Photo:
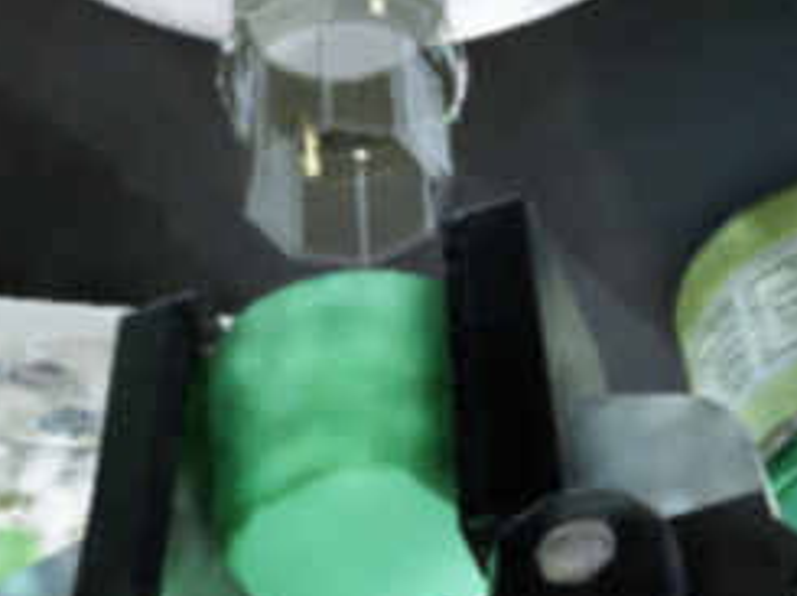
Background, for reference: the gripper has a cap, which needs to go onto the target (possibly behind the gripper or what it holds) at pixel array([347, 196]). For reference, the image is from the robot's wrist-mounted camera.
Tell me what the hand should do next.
Swing the cap's tail end 3 degrees left and 3 degrees towards the camera, pivoting on its leading end. Move the cap 3.6 mm away from the camera. Then slide it straight on.

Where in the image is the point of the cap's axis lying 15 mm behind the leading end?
x=372, y=515

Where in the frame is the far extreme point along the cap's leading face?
x=360, y=454

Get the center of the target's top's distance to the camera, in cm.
17.3 cm

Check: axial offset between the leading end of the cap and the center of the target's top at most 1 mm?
No

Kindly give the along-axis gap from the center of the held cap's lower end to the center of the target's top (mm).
24.9 mm

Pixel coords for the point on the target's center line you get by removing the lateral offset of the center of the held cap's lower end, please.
x=355, y=393

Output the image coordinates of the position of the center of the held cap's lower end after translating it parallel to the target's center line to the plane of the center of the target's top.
x=348, y=169
